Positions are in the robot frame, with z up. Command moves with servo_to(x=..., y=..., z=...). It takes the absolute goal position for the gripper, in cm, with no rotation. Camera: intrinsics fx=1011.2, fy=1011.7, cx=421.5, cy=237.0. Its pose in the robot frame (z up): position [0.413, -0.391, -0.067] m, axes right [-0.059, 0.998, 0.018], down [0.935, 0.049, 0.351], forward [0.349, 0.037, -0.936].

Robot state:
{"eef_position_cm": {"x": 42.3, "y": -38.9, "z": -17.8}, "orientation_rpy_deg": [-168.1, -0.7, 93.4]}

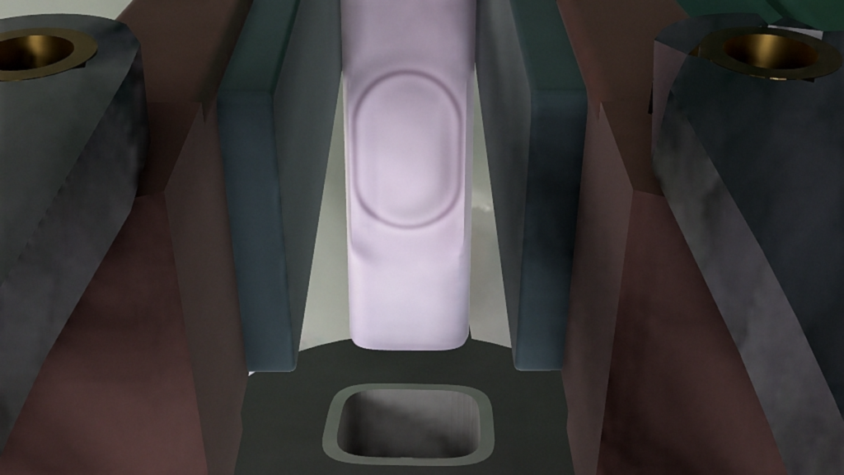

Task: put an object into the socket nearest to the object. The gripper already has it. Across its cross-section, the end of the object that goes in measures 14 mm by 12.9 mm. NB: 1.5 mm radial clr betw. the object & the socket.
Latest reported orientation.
[-168.1, -0.7, 93.4]
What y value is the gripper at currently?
-38.9 cm
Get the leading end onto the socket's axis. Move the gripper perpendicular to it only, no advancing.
servo_to(x=42.3, y=-38.9, z=-17.4)
